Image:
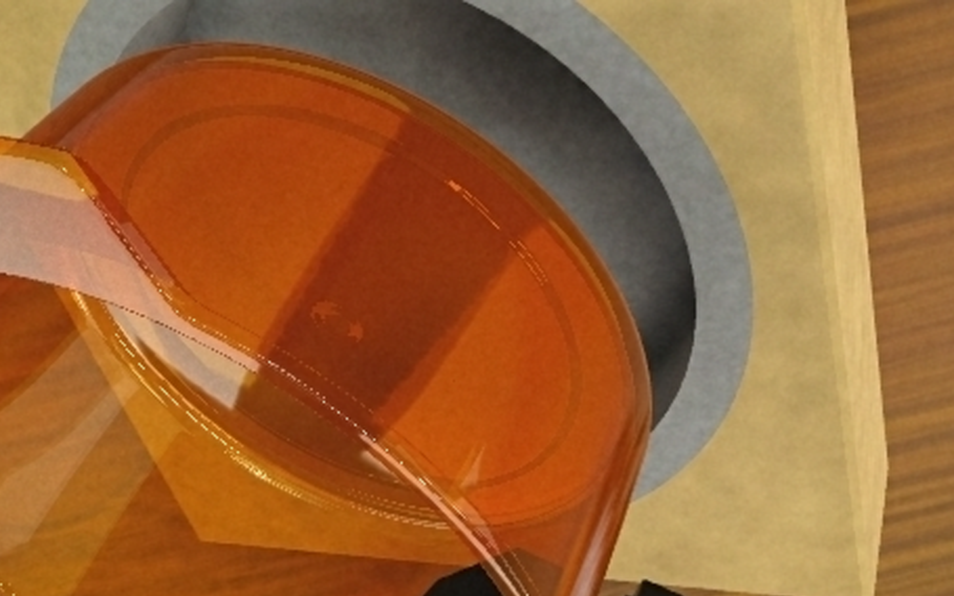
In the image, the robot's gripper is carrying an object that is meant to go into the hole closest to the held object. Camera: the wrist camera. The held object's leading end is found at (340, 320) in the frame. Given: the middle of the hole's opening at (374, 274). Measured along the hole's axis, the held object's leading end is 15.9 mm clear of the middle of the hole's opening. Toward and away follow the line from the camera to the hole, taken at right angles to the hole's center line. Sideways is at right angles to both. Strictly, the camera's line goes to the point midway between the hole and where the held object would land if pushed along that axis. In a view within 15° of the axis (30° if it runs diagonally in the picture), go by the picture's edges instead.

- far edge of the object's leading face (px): (254, 452)
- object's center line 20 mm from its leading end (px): (261, 438)
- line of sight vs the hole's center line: 45 degrees
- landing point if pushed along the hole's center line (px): (388, 246)
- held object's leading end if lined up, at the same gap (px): (326, 348)

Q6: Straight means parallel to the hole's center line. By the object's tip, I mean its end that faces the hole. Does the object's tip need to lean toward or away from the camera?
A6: It needs to lean away from the camera.

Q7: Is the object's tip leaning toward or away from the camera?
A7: It's leaning toward the camera.

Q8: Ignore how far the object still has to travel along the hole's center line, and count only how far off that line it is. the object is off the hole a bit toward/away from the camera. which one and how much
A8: toward, 6 mm
